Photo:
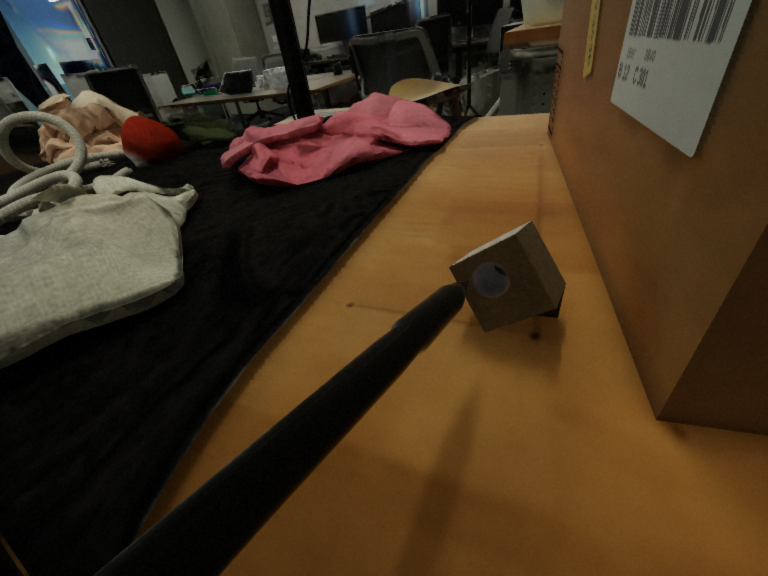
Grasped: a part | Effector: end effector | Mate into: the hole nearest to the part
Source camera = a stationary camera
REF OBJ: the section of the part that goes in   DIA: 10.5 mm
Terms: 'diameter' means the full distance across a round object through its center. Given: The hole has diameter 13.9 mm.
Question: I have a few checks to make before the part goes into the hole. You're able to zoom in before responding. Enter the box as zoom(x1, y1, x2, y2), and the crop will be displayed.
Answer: zoom(410, 220, 540, 350)
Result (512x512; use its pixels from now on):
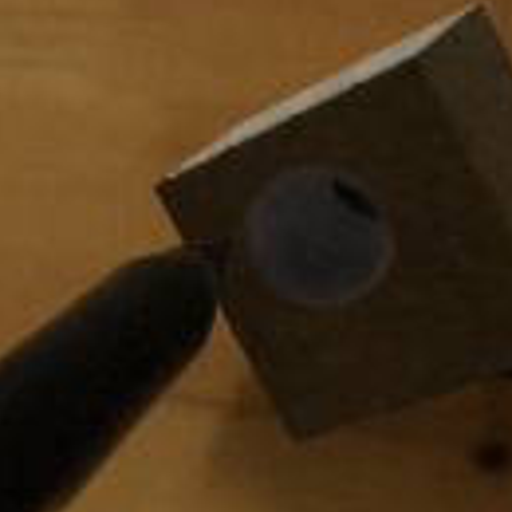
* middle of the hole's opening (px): [315, 237]
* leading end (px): [223, 246]
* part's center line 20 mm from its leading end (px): [145, 320]
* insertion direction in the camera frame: [0.53, -0.31, 0.79]
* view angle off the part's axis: 26°
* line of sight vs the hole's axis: 23°
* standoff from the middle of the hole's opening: 18.2 mm
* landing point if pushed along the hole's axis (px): [281, 195]
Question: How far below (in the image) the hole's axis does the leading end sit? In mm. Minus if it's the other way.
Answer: -3.9
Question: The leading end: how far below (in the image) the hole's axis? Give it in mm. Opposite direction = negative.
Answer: -3.9
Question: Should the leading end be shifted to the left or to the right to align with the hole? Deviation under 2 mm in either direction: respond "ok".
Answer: right
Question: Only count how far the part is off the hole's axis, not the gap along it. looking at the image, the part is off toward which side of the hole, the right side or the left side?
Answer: the left side
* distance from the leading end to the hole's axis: 5.7 mm
